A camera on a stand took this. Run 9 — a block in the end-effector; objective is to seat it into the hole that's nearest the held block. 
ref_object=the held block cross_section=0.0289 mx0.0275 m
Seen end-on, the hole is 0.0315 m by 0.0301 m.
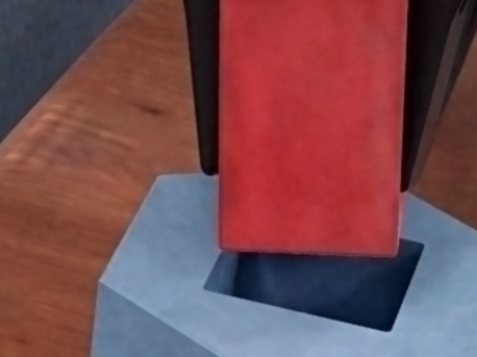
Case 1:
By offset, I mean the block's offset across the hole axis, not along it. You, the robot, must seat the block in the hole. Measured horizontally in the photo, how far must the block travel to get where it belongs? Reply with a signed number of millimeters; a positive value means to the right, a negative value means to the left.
+1 mm
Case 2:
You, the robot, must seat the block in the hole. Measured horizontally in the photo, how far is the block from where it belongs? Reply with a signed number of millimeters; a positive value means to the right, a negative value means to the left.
-1 mm
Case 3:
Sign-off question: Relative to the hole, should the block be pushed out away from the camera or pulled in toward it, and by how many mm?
In toward the camera, 2 mm
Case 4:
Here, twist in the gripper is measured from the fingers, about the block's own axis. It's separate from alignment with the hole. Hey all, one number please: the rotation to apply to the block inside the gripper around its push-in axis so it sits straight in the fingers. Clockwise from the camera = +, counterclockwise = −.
8°
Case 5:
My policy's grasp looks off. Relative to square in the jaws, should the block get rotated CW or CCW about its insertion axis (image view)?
CW
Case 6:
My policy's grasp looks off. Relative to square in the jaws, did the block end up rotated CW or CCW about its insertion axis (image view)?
CCW
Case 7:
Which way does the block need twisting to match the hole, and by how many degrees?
Clockwise, 8°
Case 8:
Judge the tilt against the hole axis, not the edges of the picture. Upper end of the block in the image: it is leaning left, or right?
left
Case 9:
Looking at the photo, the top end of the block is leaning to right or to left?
left
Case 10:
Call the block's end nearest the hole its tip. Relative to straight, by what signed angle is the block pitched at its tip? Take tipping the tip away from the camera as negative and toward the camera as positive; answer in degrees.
+9°
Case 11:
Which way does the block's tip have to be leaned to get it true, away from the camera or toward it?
Away
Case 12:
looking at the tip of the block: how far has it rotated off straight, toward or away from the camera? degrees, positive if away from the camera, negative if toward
-9°
